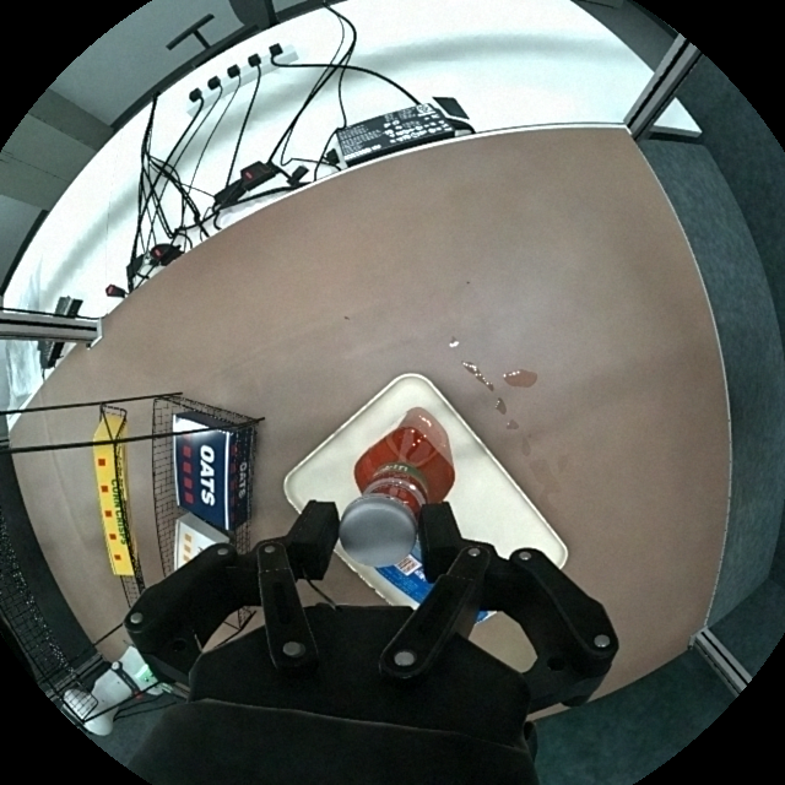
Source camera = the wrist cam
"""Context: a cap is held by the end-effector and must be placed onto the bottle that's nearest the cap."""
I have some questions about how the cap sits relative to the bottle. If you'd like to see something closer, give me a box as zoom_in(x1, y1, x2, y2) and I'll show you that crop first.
zoom_in(290, 430, 430, 570)
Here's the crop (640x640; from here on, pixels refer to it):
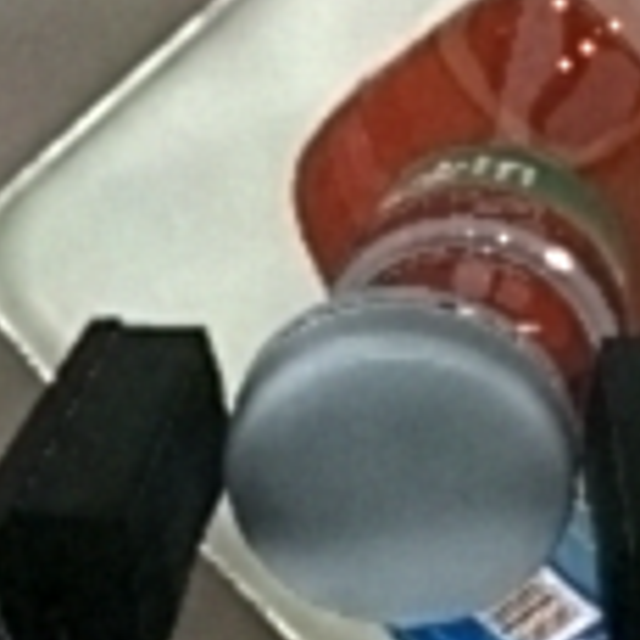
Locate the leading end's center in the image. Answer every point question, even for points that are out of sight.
[404, 441]
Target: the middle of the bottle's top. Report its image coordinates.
[453, 404]
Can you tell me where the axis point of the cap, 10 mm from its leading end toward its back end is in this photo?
[398, 486]
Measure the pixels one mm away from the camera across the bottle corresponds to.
7.0
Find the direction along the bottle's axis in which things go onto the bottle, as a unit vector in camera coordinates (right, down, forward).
[0.13, -0.05, 0.99]
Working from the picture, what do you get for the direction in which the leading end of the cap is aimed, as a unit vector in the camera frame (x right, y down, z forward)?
[0.02, -0.10, 1.00]
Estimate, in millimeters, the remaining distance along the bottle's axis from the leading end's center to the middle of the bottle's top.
15 mm
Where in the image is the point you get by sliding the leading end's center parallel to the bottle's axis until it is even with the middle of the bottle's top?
[425, 387]
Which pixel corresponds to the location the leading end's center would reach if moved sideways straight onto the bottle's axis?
[434, 460]
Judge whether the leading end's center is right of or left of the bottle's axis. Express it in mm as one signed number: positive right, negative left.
-4
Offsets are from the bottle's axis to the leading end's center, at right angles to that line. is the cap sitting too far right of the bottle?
no
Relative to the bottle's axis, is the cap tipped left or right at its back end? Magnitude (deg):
Right, 7 degrees
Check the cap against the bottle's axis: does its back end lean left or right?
Right
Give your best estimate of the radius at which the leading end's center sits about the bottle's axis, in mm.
4 mm
